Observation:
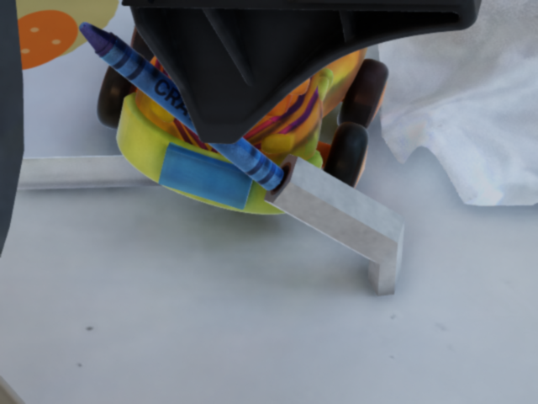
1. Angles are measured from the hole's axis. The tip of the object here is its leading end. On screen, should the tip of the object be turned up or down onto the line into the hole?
up
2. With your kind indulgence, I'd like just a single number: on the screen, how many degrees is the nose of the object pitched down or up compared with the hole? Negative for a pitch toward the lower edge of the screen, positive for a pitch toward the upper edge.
-8.1°
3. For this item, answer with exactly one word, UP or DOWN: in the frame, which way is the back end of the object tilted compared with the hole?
UP
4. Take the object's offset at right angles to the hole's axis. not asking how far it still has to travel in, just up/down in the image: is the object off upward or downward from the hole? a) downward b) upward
a
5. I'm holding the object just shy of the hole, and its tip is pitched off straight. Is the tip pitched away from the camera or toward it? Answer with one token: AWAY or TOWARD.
AWAY
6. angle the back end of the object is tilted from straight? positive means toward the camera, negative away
+10.8°
